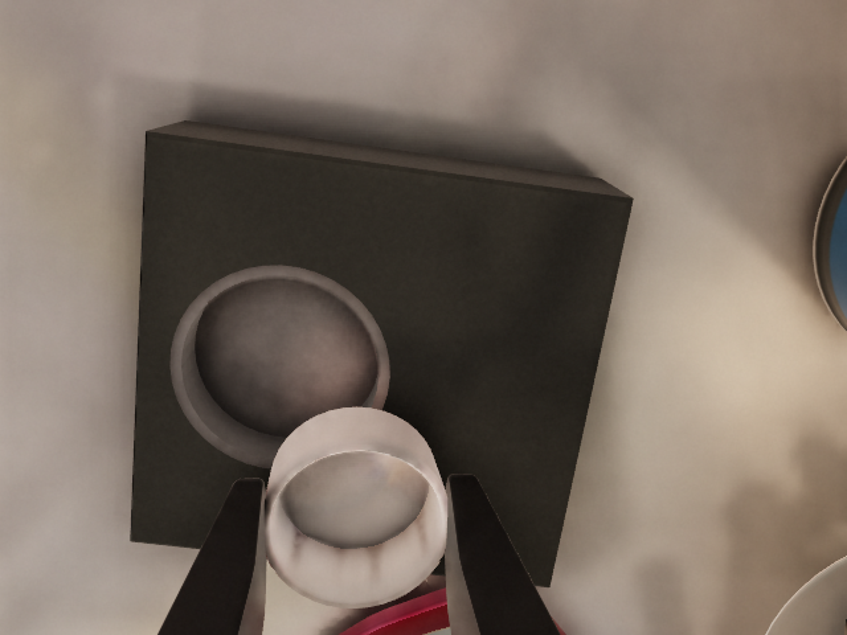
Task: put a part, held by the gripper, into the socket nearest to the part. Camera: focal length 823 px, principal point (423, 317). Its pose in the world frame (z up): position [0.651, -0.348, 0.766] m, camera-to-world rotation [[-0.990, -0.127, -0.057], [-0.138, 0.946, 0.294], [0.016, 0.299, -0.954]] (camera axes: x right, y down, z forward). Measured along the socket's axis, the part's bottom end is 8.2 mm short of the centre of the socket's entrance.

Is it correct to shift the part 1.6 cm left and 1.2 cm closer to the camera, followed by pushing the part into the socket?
Not yet. Swing the part's tail end 6° left, pivoting on its leading end. Then make that move, and slide it straight in.
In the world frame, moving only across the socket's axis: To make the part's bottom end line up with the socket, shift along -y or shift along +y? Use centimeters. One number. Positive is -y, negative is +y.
+1.4
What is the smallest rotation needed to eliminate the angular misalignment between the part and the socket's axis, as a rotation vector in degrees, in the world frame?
[1, 6, 0]
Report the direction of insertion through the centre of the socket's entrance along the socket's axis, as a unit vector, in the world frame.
[0.00, 0.00, -1.00]
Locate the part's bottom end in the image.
(354, 479)
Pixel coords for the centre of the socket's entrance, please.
(280, 371)
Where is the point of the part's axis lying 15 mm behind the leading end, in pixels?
(357, 531)
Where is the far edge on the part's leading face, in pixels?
(335, 549)
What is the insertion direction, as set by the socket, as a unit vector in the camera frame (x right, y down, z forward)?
[-0.02, -0.30, 0.95]
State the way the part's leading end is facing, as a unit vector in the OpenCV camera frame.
[-0.11, -0.33, 0.94]
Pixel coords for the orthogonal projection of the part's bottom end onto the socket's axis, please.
(272, 390)
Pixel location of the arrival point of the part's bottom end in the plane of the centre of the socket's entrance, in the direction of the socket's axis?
(357, 456)
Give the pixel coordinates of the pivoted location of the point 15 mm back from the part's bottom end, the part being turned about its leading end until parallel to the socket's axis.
(347, 529)
